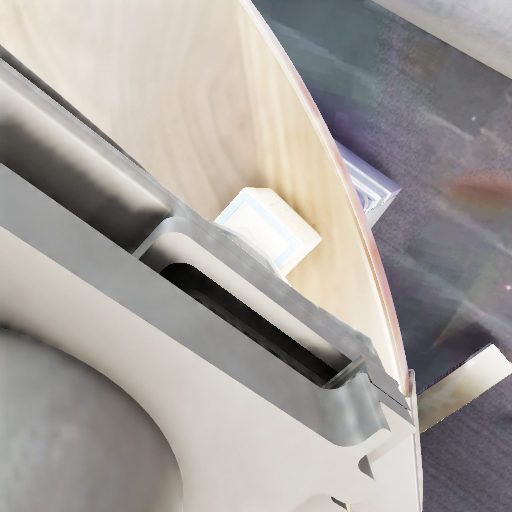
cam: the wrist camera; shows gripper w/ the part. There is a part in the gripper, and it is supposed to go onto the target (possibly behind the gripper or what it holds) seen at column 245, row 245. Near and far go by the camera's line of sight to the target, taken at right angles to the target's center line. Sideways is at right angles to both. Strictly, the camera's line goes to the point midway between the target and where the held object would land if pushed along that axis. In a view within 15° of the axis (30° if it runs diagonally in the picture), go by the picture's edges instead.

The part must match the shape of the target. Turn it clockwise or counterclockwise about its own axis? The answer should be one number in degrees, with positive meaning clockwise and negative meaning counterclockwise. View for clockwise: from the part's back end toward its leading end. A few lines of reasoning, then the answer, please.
Across its leading end, its midline runs from (216, 251) to (267, 322)
Matched to the target, that would run from (213, 254) to (270, 319)
So it's rolled about 6° clockwise
=> -6

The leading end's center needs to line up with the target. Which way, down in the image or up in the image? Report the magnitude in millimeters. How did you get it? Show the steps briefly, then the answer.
Leading end at (241, 286), target at (245, 245)
Gap along the axis ≈ 4.1 mm
Pushed straight on, it lands at (245, 283)
Its miss has a component of 34.6 px down in the image
Scale that way ≈ 2.87 px/mm
Offset = 34.6 / 2.87 = 12.1 mm
=> Up, 12.1 mm

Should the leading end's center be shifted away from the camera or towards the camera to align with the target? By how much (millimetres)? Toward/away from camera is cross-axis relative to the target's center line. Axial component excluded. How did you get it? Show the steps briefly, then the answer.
Leading end at (241, 286), target at (245, 245)
Gap along the axis ≈ 4.1 mm
Pushed straight on, it lands at (245, 283)
Its miss has a component of 16.8 px away from the camera
Scale that way ≈ 2.65 px/mm
Offset = 16.8 / 2.65 = 6.3 mm
=> Towards, 6.3 mm

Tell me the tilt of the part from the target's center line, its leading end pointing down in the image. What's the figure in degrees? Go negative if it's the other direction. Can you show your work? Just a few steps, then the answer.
Leading end at (241, 286)
10 mm back along its center line: (229, 289)
If it were straight, that would be at (230, 293)
The difference has a component of 3.4 px up in the image
At about 3.08 px/mm, that's 3.4 / 3.08 = 1.1 mm
Its back end leans asin(1.1 / 10) = 6° that way, so its leading end points down in the image
=> 6

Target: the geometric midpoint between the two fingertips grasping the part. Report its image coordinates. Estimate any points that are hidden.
(216, 280)

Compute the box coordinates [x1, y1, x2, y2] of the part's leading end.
[187, 225, 300, 346]

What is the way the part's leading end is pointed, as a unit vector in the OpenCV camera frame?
[0.37, -0.06, 0.93]

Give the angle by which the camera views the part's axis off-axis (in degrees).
24°
